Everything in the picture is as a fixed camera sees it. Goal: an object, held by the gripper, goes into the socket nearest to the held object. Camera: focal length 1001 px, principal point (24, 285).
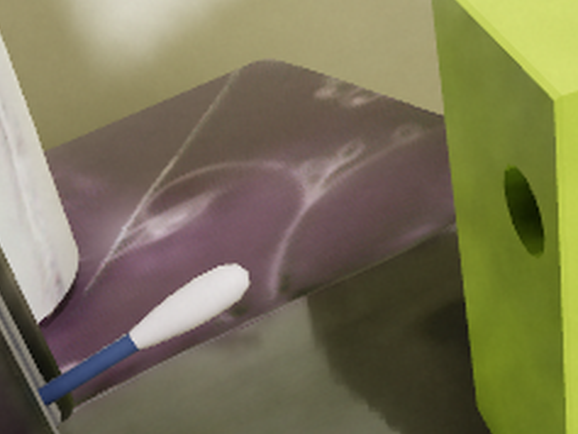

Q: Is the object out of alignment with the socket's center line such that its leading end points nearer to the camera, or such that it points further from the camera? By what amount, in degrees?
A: 14° nearer

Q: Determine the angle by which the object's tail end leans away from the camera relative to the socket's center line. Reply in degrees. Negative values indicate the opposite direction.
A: 14

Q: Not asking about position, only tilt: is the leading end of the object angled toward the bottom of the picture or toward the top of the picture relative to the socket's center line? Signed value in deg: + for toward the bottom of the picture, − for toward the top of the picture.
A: -15

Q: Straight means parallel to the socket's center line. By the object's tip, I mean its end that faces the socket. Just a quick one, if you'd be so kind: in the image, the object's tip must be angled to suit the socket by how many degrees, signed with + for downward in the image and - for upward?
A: +15°

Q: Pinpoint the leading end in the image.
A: (247, 271)

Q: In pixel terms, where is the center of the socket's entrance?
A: (523, 211)

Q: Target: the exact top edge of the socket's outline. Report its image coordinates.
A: (508, 164)

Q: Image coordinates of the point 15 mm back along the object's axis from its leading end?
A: (136, 340)

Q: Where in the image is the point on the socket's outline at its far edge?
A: (509, 214)

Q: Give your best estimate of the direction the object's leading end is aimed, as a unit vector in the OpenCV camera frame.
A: [0.76, -0.52, -0.39]

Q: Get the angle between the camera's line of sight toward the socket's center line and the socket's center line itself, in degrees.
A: 74

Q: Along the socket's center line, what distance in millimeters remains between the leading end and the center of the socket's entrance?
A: 28.7 mm

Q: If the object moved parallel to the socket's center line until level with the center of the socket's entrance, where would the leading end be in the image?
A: (520, 192)

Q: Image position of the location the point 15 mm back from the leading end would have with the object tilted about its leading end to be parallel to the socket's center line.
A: (115, 309)
